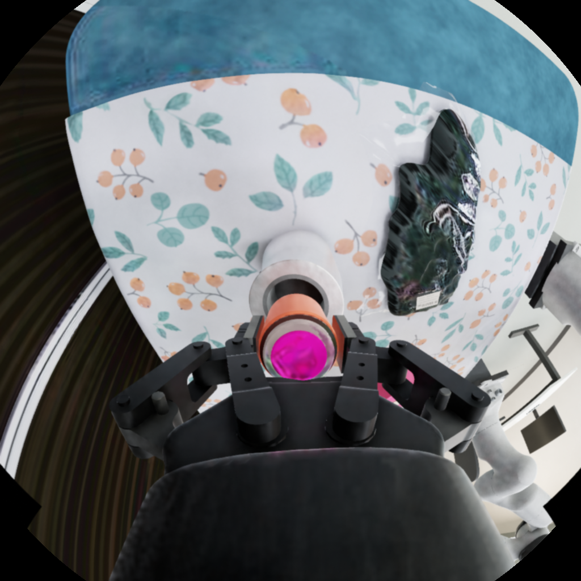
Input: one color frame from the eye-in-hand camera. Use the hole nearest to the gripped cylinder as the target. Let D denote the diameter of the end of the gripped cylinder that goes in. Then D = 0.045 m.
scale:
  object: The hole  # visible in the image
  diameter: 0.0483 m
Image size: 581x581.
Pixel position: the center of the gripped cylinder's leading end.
(296, 322)

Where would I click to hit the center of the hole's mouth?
(295, 306)

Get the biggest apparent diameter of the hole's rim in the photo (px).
58 px

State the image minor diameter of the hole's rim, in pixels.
51 px

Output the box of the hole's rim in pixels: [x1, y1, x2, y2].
[267, 278, 324, 330]

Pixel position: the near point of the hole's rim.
(301, 279)

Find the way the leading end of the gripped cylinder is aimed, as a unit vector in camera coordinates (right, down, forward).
[0.01, -0.18, 0.98]

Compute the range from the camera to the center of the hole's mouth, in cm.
20.0 cm

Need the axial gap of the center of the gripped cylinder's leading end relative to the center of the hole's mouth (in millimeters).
20.9 mm

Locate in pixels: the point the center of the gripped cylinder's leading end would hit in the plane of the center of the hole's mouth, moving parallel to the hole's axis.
(299, 309)

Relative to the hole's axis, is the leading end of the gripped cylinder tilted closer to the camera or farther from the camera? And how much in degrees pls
farther, 15°

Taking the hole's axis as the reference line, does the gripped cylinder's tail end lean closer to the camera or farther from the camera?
closer

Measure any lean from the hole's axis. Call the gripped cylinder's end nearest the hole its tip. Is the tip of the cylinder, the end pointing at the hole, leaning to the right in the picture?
No

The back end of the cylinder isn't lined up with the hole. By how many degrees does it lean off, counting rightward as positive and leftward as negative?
+5°

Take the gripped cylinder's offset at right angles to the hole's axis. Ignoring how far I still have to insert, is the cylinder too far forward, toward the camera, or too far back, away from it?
It's too far back.

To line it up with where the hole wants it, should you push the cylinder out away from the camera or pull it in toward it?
Pull in
